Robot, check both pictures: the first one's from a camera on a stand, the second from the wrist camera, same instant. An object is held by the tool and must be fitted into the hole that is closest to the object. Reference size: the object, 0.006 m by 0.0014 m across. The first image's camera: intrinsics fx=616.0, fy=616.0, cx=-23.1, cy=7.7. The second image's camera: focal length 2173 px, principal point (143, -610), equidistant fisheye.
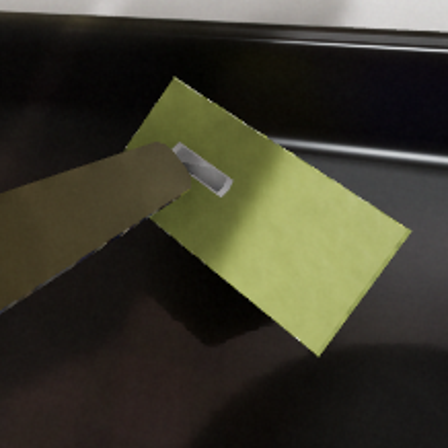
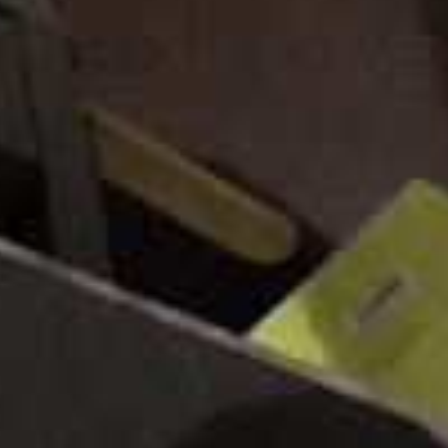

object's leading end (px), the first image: (176, 164)
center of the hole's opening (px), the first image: (199, 168)
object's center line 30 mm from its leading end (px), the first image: (53, 222)
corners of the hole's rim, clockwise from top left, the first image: (181, 145), (228, 179), (218, 193), (171, 159)
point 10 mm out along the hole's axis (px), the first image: (181, 165)
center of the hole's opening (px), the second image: (378, 300)
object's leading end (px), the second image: (287, 251)
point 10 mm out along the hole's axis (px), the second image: (305, 261)
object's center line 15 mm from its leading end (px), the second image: (157, 175)
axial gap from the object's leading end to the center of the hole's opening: 12.4 mm
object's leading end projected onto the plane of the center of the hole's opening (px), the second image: (378, 299)
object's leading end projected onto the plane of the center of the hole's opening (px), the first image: (199, 168)
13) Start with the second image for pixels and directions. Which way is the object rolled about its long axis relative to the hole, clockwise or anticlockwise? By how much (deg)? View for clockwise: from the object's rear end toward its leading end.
clockwise, 19.4 degrees
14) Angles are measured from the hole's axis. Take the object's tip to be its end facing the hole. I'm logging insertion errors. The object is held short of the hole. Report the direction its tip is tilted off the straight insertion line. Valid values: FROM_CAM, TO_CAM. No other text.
TO_CAM
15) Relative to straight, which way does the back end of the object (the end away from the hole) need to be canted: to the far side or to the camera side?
Camera side
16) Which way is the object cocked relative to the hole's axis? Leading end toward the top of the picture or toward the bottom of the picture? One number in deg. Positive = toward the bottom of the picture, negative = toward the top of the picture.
1.5
